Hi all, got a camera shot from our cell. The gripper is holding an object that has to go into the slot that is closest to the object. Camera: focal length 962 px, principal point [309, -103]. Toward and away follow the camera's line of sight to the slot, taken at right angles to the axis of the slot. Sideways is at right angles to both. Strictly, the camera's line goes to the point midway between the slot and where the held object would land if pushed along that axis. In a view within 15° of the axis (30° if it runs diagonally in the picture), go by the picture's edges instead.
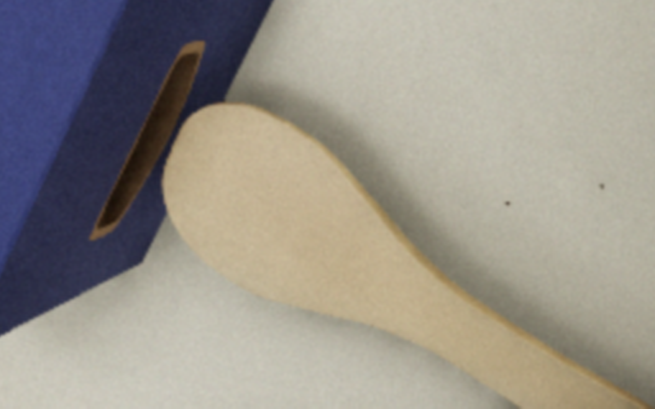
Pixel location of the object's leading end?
[174, 143]
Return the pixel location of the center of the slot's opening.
[152, 139]
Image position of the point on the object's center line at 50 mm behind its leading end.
[426, 305]
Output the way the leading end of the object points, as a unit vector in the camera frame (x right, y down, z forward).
[-0.84, -0.43, 0.33]
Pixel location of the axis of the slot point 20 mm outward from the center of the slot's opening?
[240, 210]
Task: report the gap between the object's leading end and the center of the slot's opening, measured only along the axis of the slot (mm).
2.0 mm
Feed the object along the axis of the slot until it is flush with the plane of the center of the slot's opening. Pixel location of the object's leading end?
[166, 137]
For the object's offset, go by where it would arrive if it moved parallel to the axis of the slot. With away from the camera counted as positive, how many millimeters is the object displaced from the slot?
4.2 mm
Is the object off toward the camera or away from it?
away
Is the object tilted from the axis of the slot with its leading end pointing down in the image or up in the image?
Down
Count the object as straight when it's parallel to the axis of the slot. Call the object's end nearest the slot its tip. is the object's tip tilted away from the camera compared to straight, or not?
no
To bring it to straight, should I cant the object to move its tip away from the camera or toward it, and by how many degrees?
Tip away from the camera, 3°
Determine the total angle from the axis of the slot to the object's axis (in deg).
6 degrees
